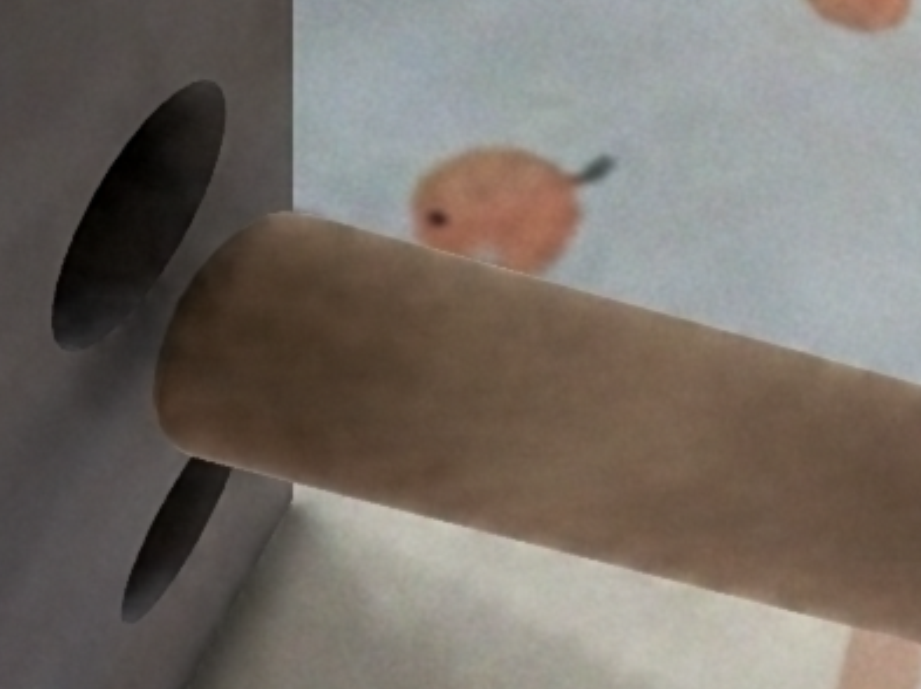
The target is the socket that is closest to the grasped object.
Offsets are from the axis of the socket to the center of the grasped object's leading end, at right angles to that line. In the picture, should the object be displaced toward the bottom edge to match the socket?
No

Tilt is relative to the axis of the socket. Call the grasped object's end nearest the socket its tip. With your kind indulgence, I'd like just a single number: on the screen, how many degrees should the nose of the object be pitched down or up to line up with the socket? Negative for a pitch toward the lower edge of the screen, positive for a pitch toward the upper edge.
+2°

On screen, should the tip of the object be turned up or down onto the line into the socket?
up

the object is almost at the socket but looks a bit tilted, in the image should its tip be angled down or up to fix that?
its tip should be angled up.

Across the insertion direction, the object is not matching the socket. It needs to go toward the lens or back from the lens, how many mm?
Toward the lens, 8.9 mm.

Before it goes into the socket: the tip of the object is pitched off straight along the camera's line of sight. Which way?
Away from the lens

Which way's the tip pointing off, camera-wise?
Away from the camera.
